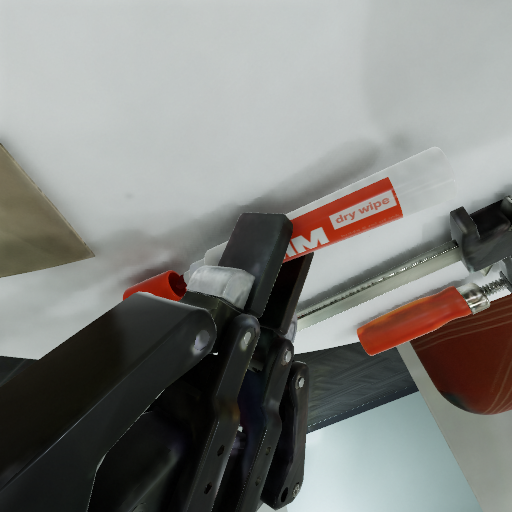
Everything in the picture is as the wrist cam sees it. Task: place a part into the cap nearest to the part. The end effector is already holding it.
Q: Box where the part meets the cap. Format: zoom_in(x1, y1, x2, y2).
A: zoom_in(130, 240, 230, 340)
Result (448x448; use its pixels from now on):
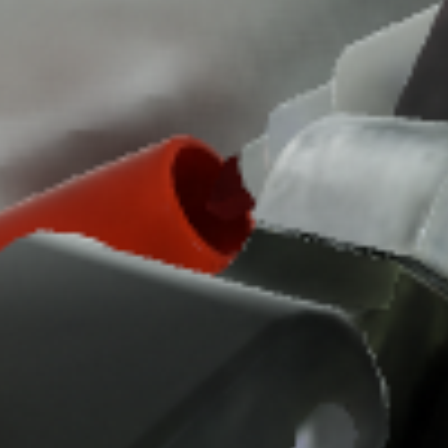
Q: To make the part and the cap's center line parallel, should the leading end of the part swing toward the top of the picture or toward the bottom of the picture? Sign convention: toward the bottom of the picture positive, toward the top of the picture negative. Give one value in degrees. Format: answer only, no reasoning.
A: 4
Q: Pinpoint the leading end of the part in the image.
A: [216, 201]
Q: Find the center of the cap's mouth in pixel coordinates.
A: [211, 200]
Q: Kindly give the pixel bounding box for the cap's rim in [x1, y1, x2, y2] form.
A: [171, 146, 249, 255]
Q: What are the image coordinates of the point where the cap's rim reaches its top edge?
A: [183, 146]
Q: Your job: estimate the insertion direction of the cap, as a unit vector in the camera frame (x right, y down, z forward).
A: [-0.86, 0.44, 0.25]
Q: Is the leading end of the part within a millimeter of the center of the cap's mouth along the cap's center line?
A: Yes
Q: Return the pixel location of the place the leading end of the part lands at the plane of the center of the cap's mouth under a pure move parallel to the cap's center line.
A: [213, 203]
